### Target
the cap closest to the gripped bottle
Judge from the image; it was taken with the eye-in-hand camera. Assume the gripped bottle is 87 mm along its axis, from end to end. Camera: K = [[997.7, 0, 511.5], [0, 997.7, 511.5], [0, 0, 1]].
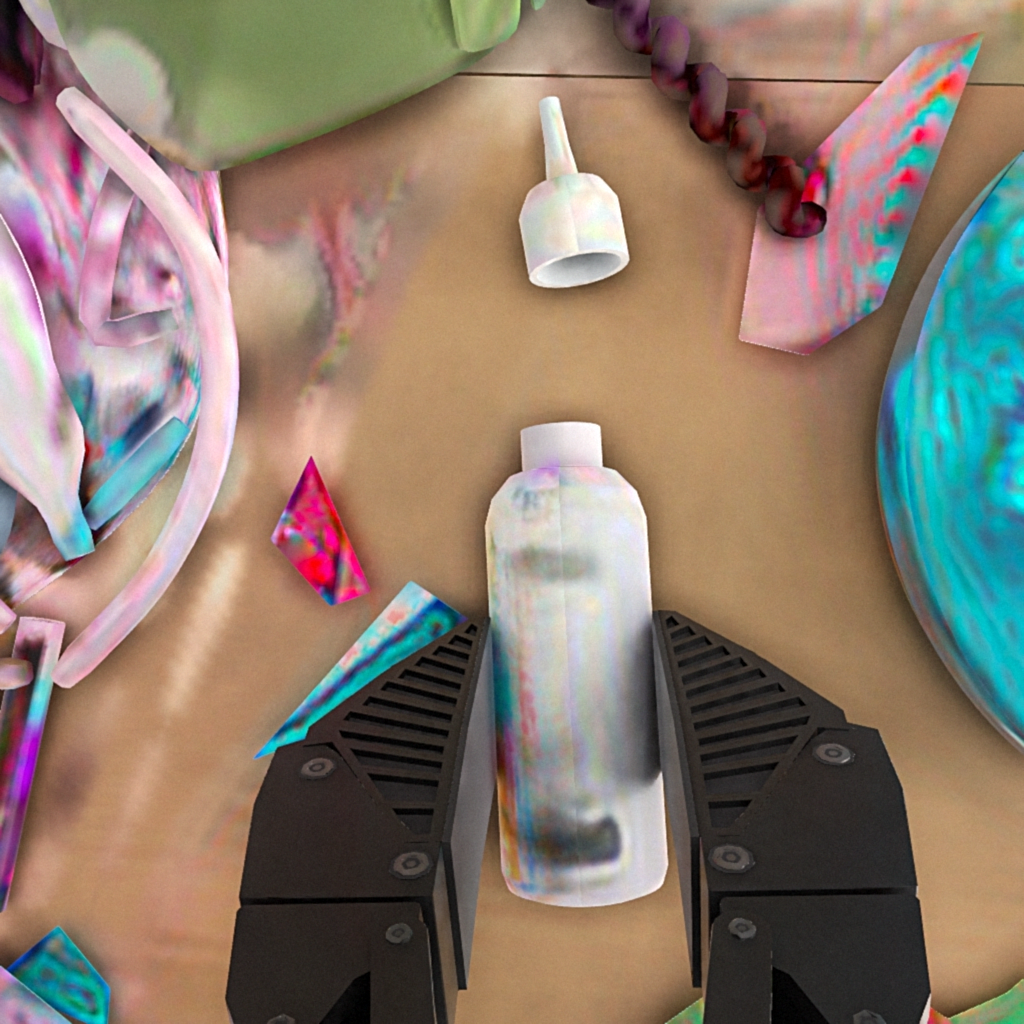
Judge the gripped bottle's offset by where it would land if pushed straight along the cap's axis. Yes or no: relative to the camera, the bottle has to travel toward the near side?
Yes
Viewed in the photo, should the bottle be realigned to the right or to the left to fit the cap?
Right
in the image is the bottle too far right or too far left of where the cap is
too far left
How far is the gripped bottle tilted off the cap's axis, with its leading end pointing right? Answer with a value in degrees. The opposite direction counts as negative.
+7
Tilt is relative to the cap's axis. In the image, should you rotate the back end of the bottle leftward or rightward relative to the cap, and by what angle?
Rightward, 7°
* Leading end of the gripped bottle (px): (560, 429)
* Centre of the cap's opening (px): (579, 269)
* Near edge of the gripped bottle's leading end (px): (558, 422)
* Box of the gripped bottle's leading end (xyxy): [520, 422, 599, 436]
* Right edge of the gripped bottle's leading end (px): (600, 427)
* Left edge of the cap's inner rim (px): (536, 277)
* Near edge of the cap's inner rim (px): (577, 254)
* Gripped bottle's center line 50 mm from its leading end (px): (574, 689)
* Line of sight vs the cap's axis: 71°
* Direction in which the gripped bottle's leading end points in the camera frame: [-0.05, -0.99, 0.10]
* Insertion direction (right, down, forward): [-0.17, -0.98, 0.10]
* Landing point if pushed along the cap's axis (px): (533, 280)
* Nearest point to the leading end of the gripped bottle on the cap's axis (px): (606, 420)
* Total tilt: 7°
